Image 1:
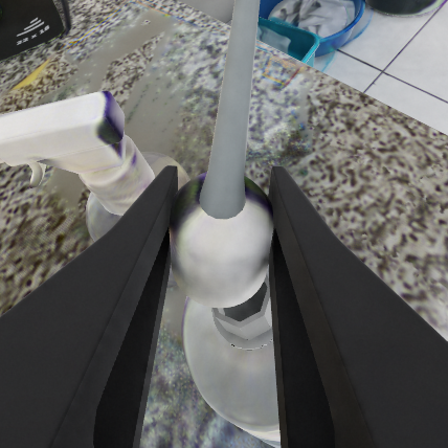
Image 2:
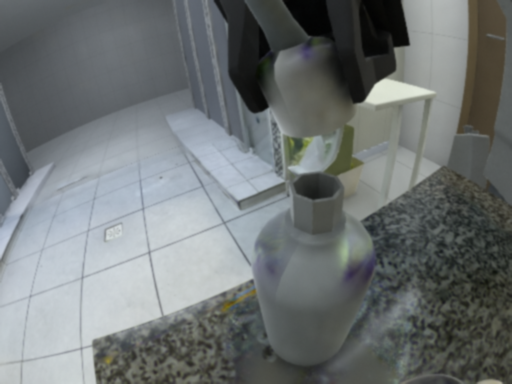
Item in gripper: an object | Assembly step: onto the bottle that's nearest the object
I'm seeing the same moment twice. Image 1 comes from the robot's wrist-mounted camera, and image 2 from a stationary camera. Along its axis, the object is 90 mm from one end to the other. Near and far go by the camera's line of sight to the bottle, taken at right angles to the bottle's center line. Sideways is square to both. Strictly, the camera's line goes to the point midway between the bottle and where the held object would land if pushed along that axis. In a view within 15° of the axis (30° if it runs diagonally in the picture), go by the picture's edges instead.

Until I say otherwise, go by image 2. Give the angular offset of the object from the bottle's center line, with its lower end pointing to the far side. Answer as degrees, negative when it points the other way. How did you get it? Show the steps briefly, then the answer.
If it were straight, the object would be seen about 72° from end-on
It's seen about 63° from end-on
Its tail end leans 72 - 63 = 9° to the near side, so its lower end points to the far side
=> 9
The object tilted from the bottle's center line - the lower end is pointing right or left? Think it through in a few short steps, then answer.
Lower end at (317, 114)
30 mm back along its center line: (280, 20)
If it were straight, that would be at (310, 14)
The difference has a component of 29.6 px left
At about 3.76 px/mm, that's 29.6 / 3.76 = 7.9 mm
Its tail end leans asin(7.9 / 30) = 15° that way, so its lower end points right
=> Right
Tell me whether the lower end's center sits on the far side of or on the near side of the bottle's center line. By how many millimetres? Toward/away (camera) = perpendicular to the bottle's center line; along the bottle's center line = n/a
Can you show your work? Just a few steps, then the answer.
Image 2: lower end at (317, 114), bottle at (316, 185)
Image 1: lower end at (219, 257), bottle at (239, 288)
Let g be the gap along the axis, d the offset away from image 2's camera, and s the offset to the right in image 2
s ≈ 0.3 mm
In image 2 it looks 21.7 mm out along the axis: 0.83 g + 0.56 d = 21.7
In image 1 it looks 8.6 mm out along the axis: 0.34 g - 0.85 d + 0.4 s = 8.6
Solving: g = 25.9 mm, d = 0.4 mm
=> Far side, 0.4 mm
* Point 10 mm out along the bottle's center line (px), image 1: (232, 277)
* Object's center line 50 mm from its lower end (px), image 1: (227, 110)
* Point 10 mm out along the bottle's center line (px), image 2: (316, 160)
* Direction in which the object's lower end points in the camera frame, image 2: [0.41, 0.68, 0.61]
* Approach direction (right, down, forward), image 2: [0.12, 0.81, 0.57]
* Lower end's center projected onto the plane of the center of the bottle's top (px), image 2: (317, 184)
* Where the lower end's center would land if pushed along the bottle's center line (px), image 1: (238, 289)
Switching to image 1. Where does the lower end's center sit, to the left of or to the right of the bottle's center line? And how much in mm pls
Left, 0.4 mm
